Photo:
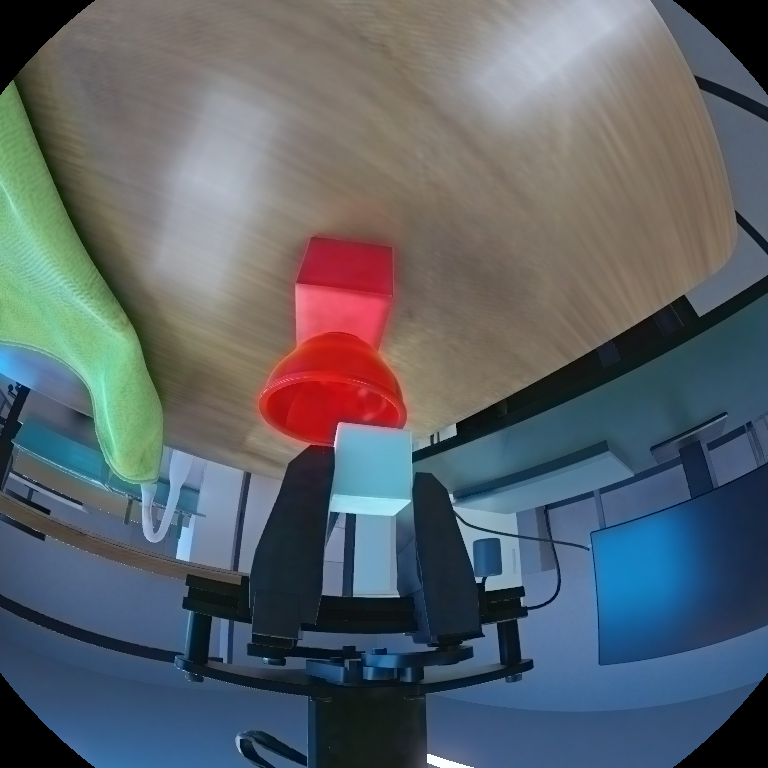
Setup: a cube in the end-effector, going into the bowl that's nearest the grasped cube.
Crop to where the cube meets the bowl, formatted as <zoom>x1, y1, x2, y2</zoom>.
<zoom>180, 260, 510, 590</zoom>
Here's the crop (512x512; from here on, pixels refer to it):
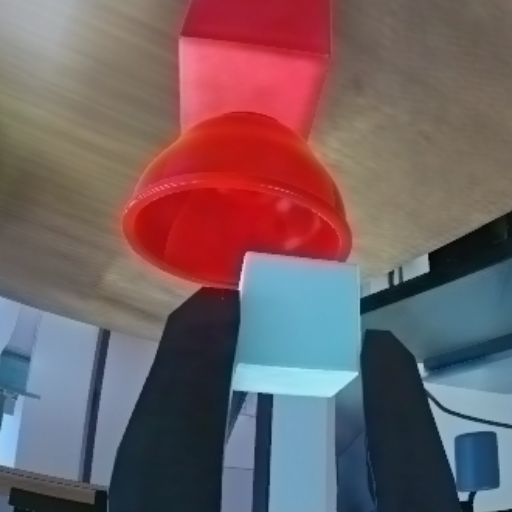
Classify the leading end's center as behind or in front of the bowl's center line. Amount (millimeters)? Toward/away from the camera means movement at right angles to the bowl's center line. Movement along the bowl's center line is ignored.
Behind, 9.5 mm
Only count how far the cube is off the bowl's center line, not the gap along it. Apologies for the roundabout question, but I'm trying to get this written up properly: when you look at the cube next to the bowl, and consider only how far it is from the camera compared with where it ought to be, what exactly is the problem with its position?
It's too far from the camera
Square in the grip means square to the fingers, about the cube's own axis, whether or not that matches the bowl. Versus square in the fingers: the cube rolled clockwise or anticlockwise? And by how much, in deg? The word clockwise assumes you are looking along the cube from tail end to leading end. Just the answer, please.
Clockwise, 1.7 degrees
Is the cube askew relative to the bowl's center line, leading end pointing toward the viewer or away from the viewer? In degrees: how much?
Away, 0.9 degrees
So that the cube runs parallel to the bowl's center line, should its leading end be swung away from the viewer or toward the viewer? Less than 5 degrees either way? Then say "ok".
ok
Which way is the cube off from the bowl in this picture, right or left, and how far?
Right, 12.6 mm
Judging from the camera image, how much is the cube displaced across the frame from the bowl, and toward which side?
12.6 mm toward the right
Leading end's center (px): [293, 279]
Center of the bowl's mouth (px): [235, 246]
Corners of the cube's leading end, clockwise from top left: [245, 248], [359, 261], [332, 304], [237, 294]
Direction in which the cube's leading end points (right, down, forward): [0.01, -0.83, 0.56]
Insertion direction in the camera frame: [0.01, -0.83, 0.55]
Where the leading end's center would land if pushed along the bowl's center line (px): [294, 270]
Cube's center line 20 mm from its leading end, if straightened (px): [290, 369]
